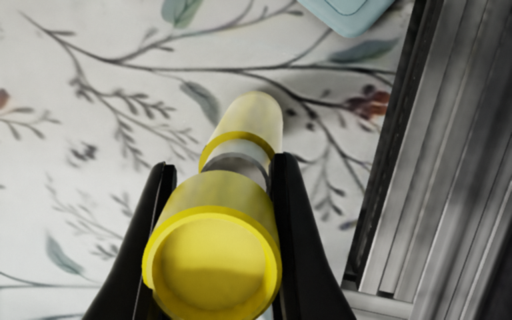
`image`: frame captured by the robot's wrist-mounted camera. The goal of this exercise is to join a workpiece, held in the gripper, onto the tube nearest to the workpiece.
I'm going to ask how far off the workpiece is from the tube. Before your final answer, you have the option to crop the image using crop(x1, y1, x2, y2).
crop(110, 90, 340, 320)
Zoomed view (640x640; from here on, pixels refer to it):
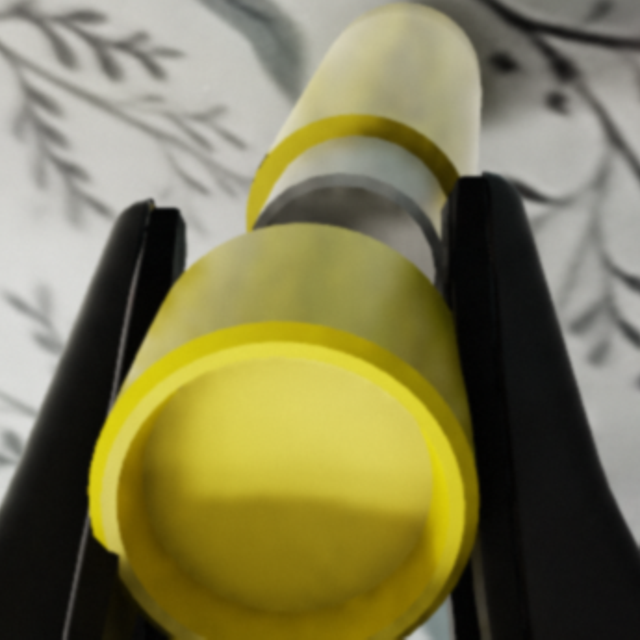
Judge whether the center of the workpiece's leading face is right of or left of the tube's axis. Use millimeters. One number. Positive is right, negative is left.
0
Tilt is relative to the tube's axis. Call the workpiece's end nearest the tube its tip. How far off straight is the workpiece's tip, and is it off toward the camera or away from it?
2.0°, away from the camera
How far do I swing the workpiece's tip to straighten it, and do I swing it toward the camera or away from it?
2.0°, toward the camera
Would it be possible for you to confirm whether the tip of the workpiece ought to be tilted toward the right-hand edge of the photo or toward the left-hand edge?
It ought to be tilted toward the right-hand edge.
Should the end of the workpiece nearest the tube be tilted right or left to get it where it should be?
right
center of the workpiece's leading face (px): [305, 376]
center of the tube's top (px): [343, 273]
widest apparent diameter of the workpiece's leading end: 321 px
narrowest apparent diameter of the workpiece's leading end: 295 px
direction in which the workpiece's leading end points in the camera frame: [0.00, -0.27, 0.96]
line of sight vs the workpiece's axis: 23.3°
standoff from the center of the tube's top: 24 mm
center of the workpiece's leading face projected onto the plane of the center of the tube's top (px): [338, 273]
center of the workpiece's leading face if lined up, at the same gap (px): [311, 376]
